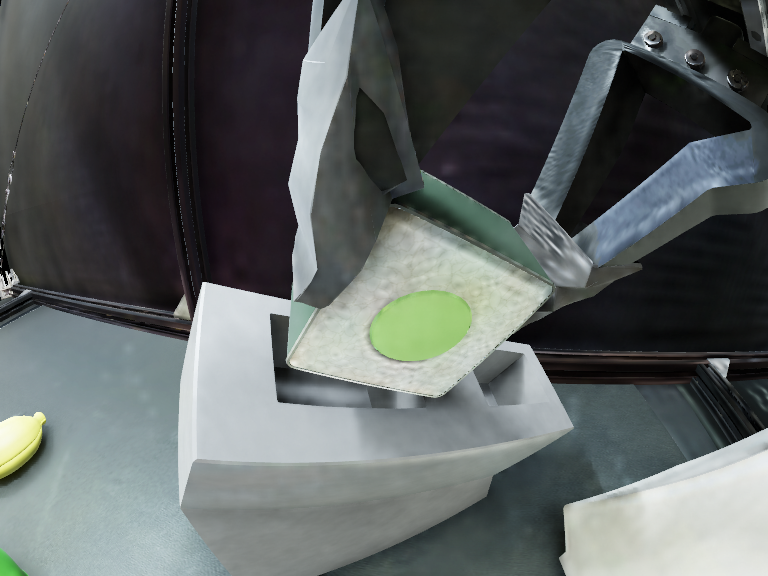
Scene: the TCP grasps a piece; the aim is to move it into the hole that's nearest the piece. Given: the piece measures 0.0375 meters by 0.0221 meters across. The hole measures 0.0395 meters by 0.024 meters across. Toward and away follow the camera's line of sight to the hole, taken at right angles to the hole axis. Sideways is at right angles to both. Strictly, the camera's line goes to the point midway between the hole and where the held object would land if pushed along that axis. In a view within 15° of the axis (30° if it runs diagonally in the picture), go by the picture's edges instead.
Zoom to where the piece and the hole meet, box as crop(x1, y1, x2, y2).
crop(180, 150, 490, 460)
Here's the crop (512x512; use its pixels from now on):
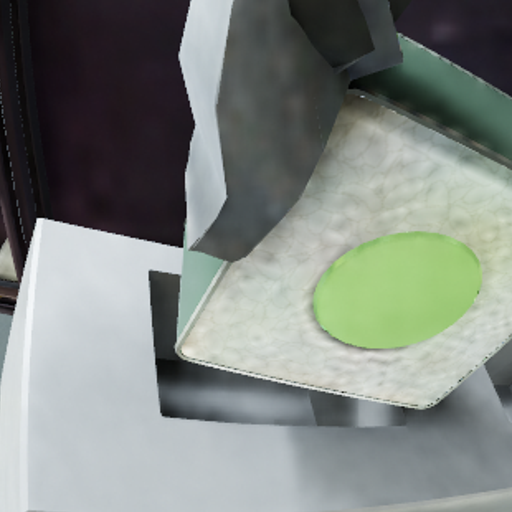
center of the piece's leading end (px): (304, 323)
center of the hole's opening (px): (281, 353)
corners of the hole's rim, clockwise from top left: (148, 267), (365, 306), (408, 426), (160, 418)
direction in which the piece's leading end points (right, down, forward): [-0.51, 0.68, 0.53]
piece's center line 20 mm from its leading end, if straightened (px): (387, 225)
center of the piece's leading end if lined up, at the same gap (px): (308, 322)
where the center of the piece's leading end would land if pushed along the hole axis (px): (278, 354)

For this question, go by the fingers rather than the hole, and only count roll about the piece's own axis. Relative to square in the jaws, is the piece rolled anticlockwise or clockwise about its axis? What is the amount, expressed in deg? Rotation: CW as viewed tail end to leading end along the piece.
clockwise, 9°

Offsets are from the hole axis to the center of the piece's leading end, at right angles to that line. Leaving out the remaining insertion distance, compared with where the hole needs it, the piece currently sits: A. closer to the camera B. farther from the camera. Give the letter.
A

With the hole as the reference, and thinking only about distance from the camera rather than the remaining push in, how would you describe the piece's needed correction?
Further from the camera

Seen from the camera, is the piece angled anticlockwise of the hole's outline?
No

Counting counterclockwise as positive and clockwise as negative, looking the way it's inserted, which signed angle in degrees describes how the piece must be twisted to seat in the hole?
9°

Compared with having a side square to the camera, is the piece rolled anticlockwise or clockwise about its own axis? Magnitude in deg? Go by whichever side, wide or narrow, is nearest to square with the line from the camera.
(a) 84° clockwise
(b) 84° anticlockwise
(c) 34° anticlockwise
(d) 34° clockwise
c

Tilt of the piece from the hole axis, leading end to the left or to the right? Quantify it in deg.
right, 1°

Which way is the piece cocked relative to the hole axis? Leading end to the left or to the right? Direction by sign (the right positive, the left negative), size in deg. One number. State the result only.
+1
